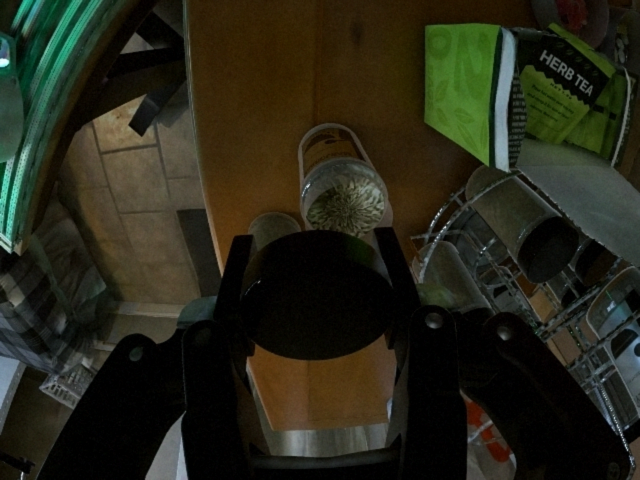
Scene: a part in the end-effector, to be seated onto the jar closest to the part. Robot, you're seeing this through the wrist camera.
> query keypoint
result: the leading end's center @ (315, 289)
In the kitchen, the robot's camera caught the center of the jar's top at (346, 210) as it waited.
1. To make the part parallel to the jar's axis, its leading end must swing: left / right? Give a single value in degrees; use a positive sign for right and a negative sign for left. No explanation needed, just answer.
0
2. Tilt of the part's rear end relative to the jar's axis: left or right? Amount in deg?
0°
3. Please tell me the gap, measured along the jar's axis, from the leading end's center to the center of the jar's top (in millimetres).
56 mm
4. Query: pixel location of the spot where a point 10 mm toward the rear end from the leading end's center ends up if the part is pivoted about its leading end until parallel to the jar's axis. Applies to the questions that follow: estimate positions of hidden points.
(318, 315)
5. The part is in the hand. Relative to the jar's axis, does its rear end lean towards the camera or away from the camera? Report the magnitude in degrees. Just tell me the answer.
towards, 1°
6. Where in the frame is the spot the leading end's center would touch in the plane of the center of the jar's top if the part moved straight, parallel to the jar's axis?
(307, 197)
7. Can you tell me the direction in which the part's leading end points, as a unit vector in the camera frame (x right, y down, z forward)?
[-0.07, -0.59, 0.80]
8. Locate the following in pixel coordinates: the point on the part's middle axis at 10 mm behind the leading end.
(318, 314)
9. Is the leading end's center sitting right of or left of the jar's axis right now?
left
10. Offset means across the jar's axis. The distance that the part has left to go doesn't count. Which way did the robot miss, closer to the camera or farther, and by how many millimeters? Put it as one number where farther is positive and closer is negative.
-10 mm
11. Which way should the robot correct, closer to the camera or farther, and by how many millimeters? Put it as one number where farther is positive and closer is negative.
+10 mm
